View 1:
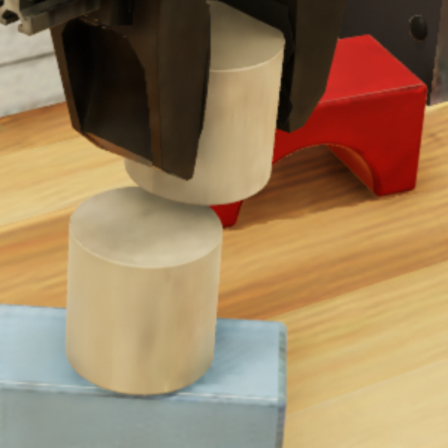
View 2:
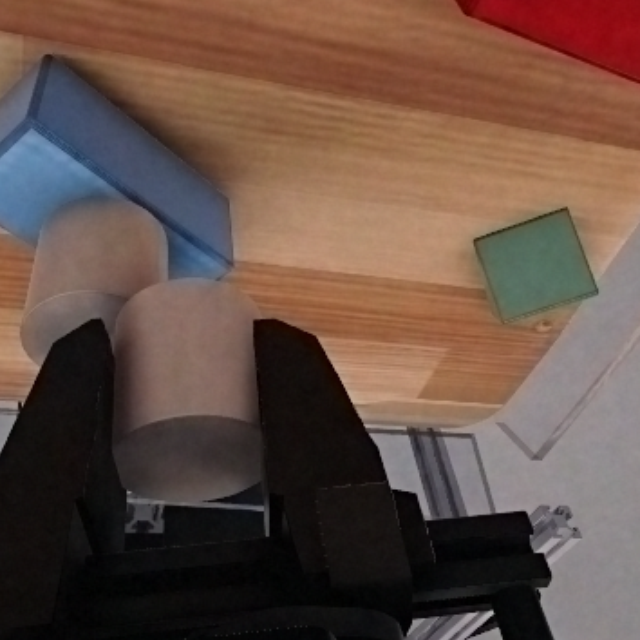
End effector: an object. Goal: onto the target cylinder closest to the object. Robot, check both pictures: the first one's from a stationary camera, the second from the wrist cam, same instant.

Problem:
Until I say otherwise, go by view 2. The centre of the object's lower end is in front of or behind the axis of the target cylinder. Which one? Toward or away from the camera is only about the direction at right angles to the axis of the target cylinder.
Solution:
in front
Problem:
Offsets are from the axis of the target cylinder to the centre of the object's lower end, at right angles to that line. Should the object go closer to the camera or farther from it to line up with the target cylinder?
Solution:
Farther
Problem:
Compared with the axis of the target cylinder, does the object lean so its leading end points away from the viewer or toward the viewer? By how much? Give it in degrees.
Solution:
1° toward
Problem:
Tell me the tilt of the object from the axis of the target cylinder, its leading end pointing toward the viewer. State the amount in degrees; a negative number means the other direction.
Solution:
1
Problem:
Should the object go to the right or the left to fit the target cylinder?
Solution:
It should go to the left.
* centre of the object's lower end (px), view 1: (197,167)
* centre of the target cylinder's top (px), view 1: (146,223)
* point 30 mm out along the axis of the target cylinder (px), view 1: (154,81)
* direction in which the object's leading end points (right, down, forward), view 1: [-0.09, 0.85, 0.52]
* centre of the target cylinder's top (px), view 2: (94,341)
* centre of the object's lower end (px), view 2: (189,326)
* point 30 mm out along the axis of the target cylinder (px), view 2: (80,478)
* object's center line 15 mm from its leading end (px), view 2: (191,390)
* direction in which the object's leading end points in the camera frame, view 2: [-0.11, -0.70, 0.70]
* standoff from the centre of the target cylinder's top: 2.4 mm
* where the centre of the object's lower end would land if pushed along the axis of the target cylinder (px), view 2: (189,317)
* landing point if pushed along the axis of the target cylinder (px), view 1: (196,178)
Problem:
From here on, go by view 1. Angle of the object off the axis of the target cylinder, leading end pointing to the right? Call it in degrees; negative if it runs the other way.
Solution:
-1
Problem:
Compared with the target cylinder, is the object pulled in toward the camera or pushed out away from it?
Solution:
Pushed out
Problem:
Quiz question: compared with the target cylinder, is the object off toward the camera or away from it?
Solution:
Away from it
